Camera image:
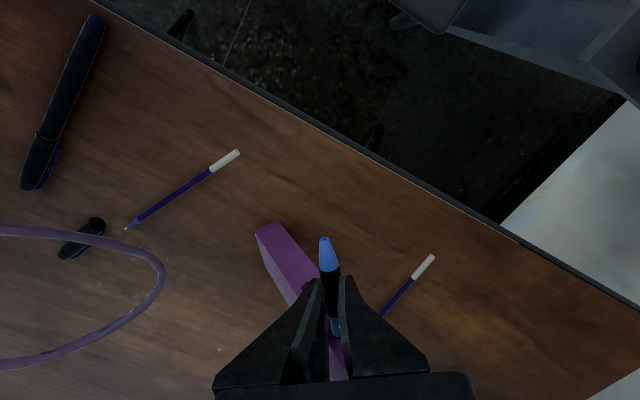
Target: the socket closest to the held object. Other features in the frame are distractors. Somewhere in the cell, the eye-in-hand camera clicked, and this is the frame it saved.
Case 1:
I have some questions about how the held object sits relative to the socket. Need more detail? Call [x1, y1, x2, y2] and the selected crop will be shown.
[270, 260, 380, 370]
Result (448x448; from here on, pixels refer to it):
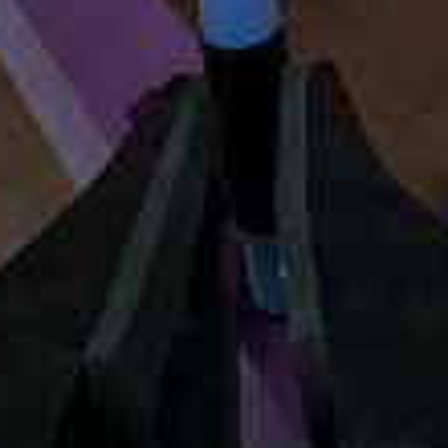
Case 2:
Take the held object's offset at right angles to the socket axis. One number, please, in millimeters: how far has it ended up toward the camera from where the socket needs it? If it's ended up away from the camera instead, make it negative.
+2.6 mm
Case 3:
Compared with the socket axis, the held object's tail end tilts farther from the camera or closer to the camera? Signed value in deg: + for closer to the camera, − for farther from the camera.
-9
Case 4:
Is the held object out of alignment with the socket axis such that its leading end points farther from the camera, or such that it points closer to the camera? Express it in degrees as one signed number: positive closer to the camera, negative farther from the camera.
9
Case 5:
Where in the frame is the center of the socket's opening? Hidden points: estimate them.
(292, 287)
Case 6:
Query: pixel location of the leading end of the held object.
(288, 292)
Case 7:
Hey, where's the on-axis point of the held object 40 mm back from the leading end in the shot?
(239, 20)
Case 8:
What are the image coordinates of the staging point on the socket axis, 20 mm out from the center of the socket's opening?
(269, 177)
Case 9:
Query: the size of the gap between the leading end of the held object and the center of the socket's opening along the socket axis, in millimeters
2.3 mm
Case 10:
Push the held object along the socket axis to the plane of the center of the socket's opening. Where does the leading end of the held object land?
(291, 304)
